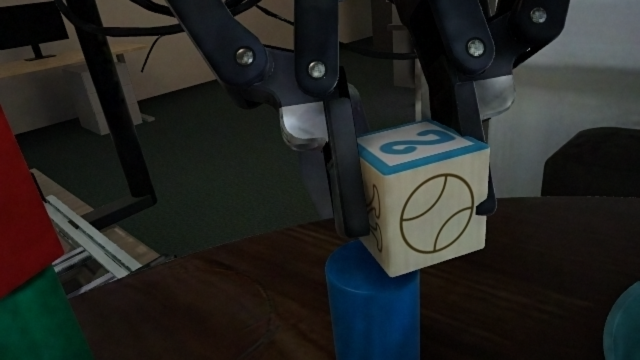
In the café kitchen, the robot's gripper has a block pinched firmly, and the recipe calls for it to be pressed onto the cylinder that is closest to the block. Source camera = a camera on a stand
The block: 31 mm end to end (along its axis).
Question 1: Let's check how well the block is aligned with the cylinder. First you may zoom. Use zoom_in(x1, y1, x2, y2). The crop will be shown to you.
zoom_in(280, 50, 590, 360)
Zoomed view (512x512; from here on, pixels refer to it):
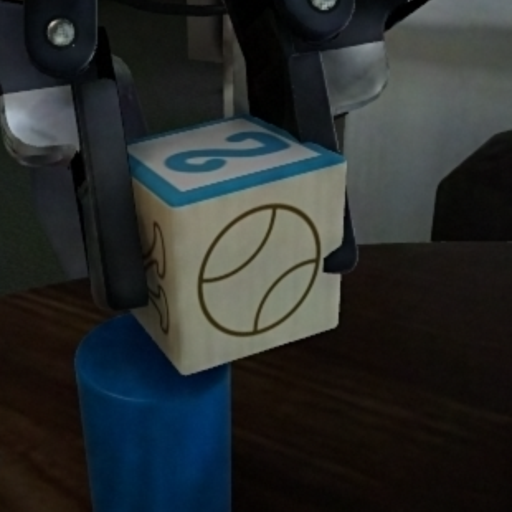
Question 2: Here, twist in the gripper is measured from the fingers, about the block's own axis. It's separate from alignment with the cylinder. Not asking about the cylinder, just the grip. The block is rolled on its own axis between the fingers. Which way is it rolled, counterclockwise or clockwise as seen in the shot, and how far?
Counterclockwise, 12°
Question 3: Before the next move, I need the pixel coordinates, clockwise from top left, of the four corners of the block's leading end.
x=112, y=294, x=248, y=256, x=343, y=328, x=182, y=380
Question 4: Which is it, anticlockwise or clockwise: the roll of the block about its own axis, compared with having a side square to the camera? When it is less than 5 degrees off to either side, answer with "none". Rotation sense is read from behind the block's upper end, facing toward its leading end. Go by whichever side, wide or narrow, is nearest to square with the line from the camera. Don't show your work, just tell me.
Anticlockwise
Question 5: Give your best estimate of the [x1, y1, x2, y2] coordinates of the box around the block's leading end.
[112, 256, 343, 380]
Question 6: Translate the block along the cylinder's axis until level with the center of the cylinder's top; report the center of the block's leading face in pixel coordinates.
x=220, y=347
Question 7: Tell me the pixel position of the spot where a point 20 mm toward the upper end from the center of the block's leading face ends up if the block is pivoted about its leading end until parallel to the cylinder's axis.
x=218, y=212
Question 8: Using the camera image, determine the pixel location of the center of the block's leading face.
x=219, y=310
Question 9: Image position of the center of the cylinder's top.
x=150, y=351
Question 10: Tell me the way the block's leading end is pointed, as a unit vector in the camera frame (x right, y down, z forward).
[0.11, 0.90, 0.42]
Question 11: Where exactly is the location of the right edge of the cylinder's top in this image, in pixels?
x=230, y=350
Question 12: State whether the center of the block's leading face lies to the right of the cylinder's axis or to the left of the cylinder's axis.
Right
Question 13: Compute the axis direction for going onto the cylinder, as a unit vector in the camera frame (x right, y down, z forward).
[0.11, 0.89, 0.44]
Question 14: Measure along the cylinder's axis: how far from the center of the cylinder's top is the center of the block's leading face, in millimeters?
8.2 mm
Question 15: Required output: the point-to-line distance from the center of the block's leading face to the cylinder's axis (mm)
12.9
